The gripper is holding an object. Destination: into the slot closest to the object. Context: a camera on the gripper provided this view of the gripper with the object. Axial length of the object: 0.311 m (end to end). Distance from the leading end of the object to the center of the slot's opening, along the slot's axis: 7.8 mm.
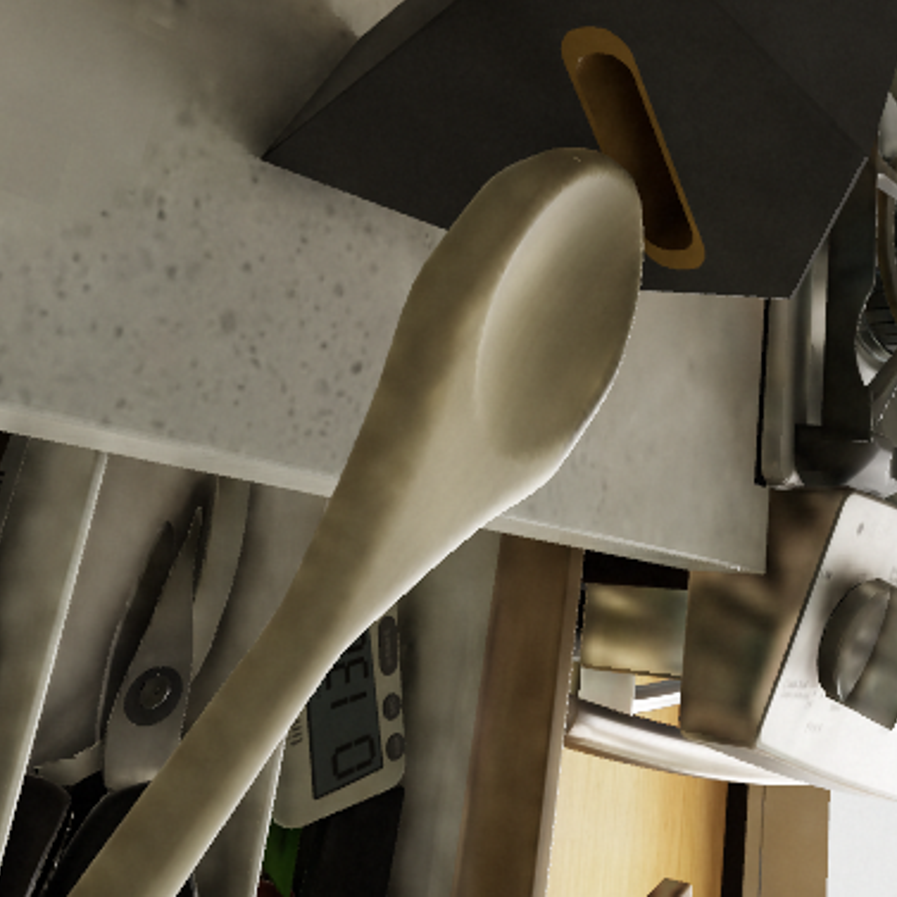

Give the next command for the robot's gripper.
Tilt the object's tail end 6 degrees to the right, pivoting on its leading end. Then slide it straight in.
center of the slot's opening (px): (637,159)
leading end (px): (626,184)
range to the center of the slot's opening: 23.6 cm
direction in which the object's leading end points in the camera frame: [0.43, -0.64, 0.64]
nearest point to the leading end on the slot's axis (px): (624,184)
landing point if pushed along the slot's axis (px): (638,159)
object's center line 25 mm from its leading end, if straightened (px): (581,272)
